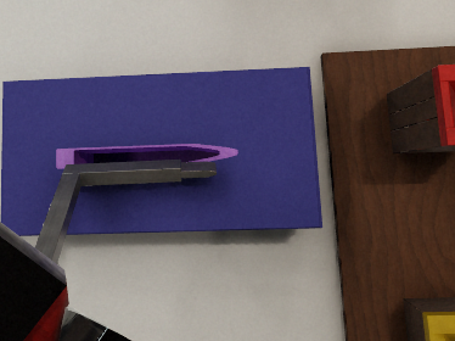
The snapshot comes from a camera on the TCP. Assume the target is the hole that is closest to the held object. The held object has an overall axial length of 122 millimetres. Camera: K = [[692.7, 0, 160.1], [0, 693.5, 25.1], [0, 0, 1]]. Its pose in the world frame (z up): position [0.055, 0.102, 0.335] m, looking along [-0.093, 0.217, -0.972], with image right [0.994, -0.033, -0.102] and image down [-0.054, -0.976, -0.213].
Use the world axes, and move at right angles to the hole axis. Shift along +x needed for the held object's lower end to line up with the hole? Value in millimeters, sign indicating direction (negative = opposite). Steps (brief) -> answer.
Move right ≈ 0.9 mm, along [1.00, -0.03, 0.00]
Move toward the bottom of the picture ≈ -4.2 mm, along [-0.03, -1.00, 0.00]
x: 0.9 × 1.0 + -4.2 × -0.03 = 1.0 mm
So: +1.0
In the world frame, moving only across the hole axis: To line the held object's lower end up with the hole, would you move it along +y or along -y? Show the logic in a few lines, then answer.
Move right ≈ 0.9 mm, along [1.00, -0.03, 0.00]
Move toward the bottom of the picture ≈ -4.2 mm, along [-0.03, -1.00, 0.00]
y: 0.9 × -0.03 + -4.2 × -1.0 = 4.2 mm
So: +y
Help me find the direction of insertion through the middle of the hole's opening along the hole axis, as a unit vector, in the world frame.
[0.00, 0.00, -1.00]
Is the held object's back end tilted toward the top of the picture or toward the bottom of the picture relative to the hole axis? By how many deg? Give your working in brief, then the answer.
Leading end at (140, 167)
50 mm back along its center line: (129, 249)
If it were straight, that would be at (116, 164)
The difference has a component of 85.8 px toward the bottom of the picture
At about 3.84 px/mm, that's 85.8 / 3.84 = 22.3 mm
Its back end leans asin(22.3 / 50) = 26° that way, so its leading end points toward the top of the picture
So: down, 26°
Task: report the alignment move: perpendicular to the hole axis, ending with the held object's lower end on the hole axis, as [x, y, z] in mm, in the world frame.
[1.1, 4.2, 0.0]
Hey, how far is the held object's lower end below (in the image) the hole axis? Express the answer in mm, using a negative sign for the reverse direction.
+4.2
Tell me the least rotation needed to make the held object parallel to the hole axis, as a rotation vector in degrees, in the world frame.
[-27, -3, 0]
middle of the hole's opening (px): (145, 155)
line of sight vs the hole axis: 7°
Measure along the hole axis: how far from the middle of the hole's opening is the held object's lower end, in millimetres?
Unclear when looking along the axis: about 0 to 12 mm. A look from the side would settle it.
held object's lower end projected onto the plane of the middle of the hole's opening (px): (143, 167)
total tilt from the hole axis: 27°
